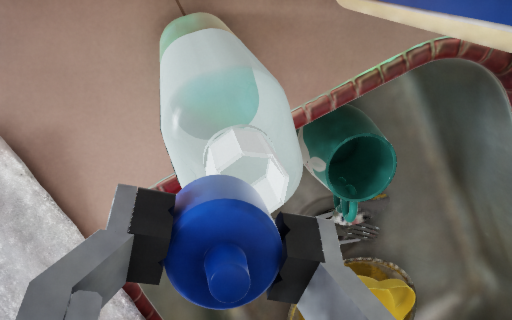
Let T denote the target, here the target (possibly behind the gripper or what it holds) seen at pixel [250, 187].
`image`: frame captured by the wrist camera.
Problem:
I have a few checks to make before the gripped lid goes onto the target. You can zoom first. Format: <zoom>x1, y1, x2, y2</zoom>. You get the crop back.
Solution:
<zoom>50, 40, 320, 310</zoom>
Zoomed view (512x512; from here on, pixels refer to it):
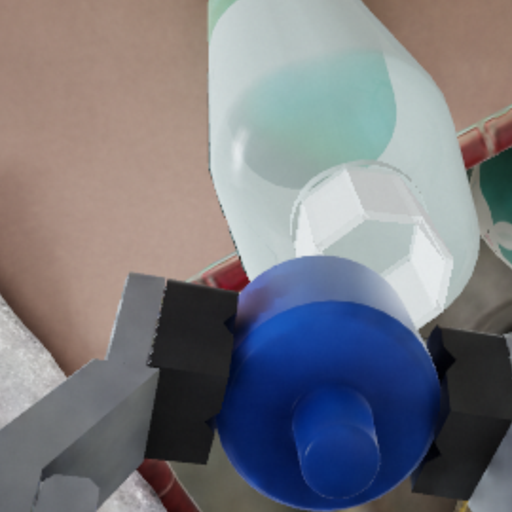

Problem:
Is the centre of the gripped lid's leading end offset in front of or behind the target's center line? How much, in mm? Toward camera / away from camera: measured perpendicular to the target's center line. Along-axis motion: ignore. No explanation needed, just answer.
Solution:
4.8 mm behind

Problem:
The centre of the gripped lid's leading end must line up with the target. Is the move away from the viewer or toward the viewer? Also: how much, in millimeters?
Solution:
4.8 mm toward

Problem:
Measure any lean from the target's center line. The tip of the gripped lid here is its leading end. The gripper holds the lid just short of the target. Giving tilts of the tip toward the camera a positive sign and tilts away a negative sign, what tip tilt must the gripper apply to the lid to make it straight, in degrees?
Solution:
+9°
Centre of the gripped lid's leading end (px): (317, 345)
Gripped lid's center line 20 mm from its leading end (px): (328, 399)
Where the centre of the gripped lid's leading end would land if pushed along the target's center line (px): (314, 328)
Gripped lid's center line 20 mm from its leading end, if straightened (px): (333, 419)
